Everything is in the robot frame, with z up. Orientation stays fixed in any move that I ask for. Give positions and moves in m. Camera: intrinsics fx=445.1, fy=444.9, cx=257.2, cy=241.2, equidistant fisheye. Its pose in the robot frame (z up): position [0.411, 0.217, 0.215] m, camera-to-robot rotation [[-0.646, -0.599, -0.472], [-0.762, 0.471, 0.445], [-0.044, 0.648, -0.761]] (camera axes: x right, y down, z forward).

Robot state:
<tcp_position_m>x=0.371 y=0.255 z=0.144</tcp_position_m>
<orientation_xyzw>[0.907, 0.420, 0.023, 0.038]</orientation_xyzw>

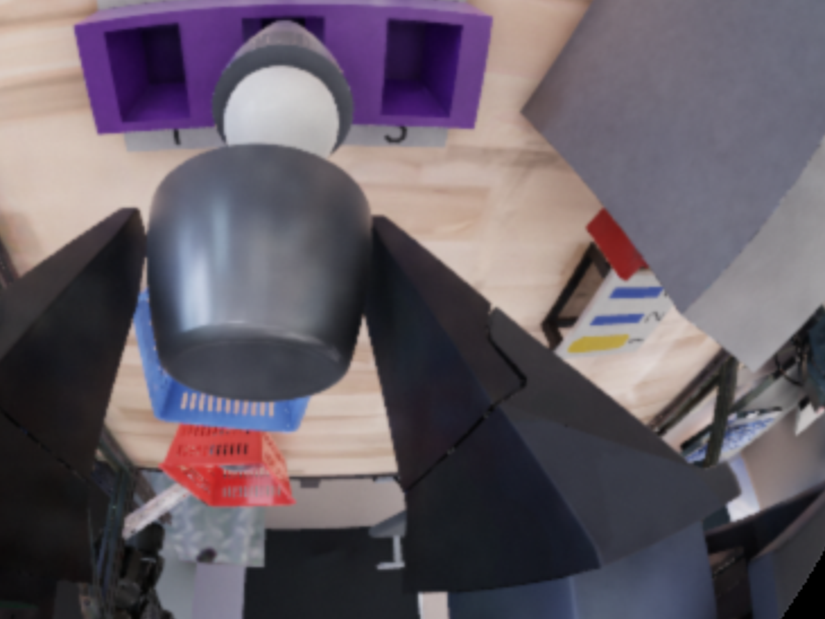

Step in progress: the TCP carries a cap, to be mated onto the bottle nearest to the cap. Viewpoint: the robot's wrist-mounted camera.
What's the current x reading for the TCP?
0.371
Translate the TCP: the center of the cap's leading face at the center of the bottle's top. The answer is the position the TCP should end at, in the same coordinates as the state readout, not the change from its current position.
x=0.369 y=0.251 z=0.111
